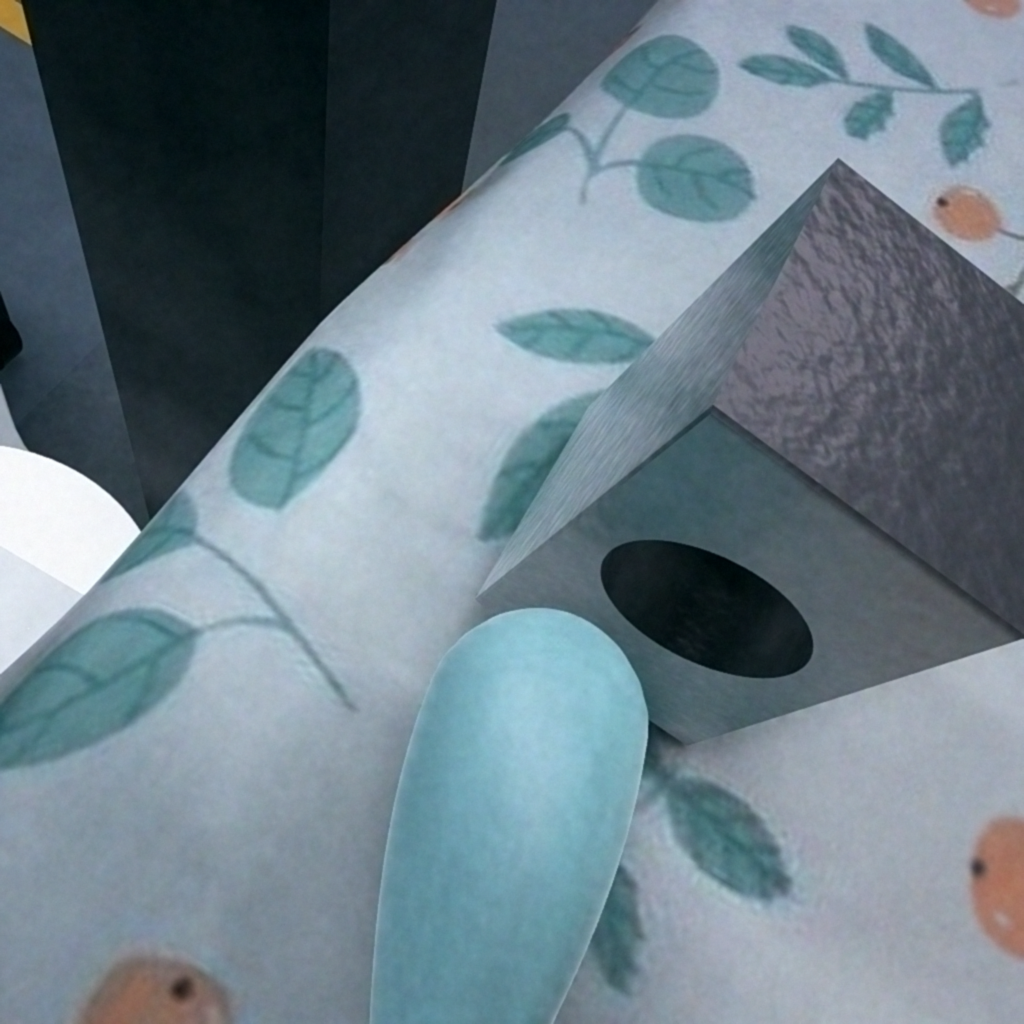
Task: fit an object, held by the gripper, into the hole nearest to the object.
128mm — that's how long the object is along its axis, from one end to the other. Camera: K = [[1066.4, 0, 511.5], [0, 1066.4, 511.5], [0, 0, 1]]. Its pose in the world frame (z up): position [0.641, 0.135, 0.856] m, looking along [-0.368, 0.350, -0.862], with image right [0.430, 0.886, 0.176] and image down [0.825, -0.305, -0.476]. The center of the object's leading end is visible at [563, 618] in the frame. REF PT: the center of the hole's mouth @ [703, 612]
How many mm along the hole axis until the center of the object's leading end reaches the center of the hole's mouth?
9.4 mm
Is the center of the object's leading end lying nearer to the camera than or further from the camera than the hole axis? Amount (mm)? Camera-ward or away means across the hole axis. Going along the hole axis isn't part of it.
Further, 3.8 mm
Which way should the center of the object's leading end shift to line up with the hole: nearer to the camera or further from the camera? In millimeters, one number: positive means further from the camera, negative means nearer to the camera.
-3.8
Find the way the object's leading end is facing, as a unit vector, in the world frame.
[-0.75, 0.66, 0.05]
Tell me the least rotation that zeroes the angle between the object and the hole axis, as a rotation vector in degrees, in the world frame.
[-2, -2, -12]
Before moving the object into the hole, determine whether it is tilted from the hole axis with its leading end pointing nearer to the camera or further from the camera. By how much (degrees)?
Nearer, 4°
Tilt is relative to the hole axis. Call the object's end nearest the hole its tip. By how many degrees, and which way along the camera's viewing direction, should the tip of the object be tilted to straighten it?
4° away from the camera
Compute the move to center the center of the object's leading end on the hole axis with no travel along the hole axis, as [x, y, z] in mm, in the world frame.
[14.0, 10.6, 5.1]
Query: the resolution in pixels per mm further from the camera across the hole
3.4
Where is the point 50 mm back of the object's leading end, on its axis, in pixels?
[466, 972]
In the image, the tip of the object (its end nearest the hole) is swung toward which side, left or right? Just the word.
left
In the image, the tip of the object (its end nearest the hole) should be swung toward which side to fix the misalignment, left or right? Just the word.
right
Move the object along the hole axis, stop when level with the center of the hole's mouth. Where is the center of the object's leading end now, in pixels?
[589, 570]
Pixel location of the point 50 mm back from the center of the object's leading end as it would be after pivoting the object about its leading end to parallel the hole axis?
[394, 937]
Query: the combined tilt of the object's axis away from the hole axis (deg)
12°
